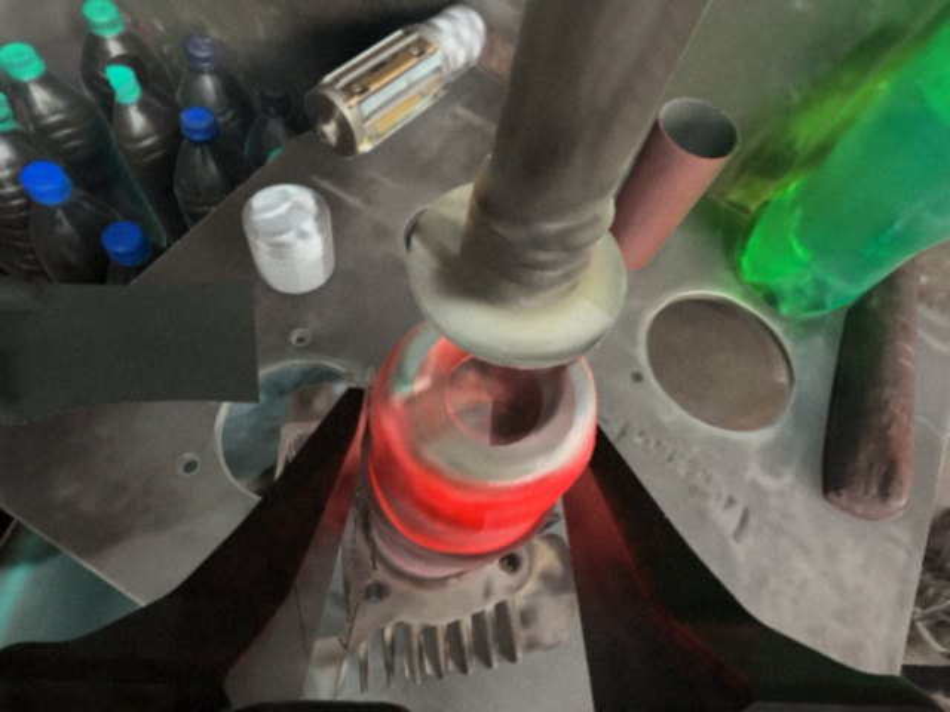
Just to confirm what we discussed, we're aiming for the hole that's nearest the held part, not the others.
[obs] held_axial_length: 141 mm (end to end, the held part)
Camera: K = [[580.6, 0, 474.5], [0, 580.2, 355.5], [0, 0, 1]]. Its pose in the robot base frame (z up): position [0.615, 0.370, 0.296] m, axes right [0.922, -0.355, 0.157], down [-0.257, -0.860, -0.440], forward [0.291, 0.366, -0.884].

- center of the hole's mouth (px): [434, 513]
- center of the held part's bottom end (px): [435, 511]
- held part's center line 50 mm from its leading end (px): [447, 488]
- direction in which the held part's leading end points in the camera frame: [-0.13, 0.38, 0.92]
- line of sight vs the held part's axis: 8°
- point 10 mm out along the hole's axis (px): [437, 507]
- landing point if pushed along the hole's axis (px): [435, 512]
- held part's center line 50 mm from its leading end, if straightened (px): [451, 477]
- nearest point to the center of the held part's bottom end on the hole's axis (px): [435, 512]
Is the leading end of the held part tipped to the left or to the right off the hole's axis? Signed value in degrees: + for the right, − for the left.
1
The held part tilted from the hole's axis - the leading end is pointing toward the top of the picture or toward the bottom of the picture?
up
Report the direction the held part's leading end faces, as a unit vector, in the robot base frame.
[0.05, 0.05, -1.00]
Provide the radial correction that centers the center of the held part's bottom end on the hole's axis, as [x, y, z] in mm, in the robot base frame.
[-0.3, 0.0, 0.0]
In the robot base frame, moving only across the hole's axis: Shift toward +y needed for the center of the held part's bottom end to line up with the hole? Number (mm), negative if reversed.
0
